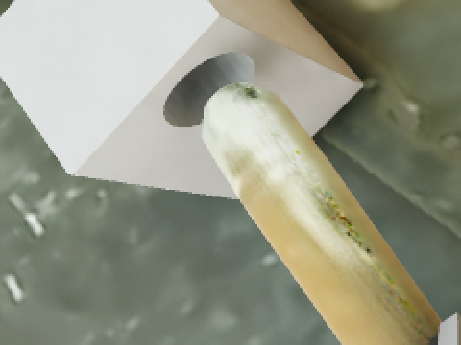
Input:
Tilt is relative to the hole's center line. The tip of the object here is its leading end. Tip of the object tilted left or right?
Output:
Right
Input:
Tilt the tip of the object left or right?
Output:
Left
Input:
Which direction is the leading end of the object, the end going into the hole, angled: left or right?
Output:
right
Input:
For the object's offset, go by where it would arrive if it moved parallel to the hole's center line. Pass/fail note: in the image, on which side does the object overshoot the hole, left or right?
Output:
Right
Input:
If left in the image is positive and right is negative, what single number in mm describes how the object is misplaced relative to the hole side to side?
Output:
-1.9 mm
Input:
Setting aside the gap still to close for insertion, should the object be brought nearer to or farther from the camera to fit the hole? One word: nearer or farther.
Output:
farther
